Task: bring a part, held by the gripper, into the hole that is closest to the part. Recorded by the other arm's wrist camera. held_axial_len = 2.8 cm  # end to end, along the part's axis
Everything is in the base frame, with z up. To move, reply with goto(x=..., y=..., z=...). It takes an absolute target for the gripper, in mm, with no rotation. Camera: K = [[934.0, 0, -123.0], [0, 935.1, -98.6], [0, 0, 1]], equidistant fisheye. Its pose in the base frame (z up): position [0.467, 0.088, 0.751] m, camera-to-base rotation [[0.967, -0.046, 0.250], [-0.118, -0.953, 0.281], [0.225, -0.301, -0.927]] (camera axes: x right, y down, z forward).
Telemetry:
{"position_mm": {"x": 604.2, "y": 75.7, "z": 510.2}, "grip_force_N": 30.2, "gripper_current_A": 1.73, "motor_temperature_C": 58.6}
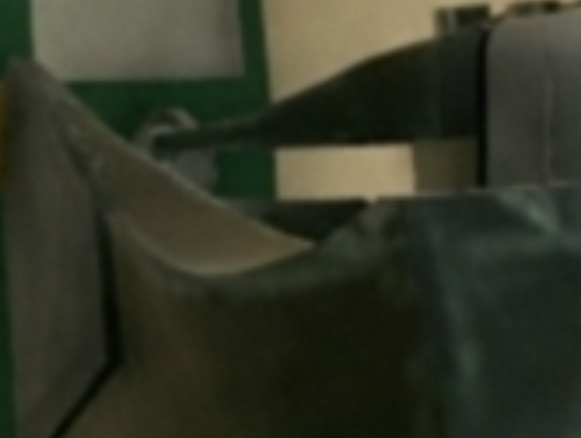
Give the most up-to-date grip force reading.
30.2 N

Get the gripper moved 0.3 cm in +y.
goto(x=604.2, y=78.7, z=510.2)
